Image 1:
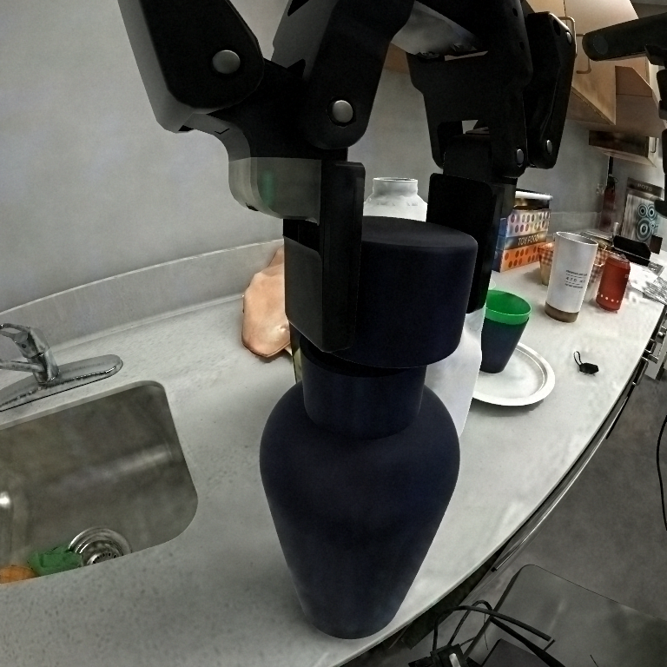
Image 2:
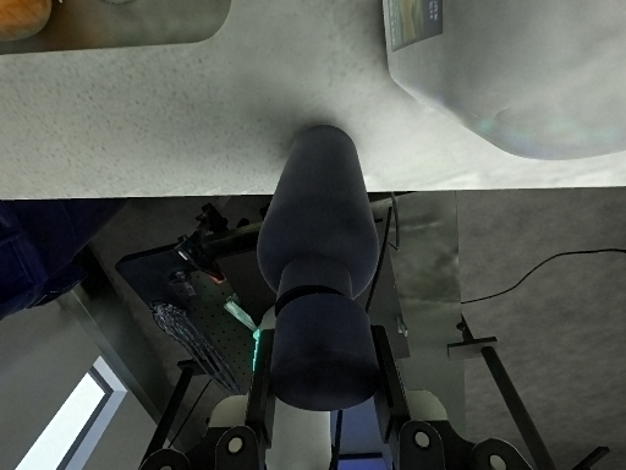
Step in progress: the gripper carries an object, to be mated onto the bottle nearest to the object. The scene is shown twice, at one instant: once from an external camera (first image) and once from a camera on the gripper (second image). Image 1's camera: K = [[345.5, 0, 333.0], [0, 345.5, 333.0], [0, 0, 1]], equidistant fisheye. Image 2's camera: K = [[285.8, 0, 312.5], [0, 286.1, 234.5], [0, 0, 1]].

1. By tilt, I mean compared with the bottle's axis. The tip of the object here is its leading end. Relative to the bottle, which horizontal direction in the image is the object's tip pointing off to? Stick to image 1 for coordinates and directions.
Left
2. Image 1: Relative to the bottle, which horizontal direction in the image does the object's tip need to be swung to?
Right
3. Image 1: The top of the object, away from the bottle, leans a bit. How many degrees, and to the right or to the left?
3° to the right
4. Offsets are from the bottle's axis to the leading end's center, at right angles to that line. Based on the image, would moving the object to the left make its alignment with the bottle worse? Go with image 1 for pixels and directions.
No
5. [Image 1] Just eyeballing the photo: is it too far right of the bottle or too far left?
It's too far right.
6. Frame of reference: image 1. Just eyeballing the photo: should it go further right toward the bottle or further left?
It should go further left.
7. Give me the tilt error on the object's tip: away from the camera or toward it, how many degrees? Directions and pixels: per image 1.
Toward the camera, 2°
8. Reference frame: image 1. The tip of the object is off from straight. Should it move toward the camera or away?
away
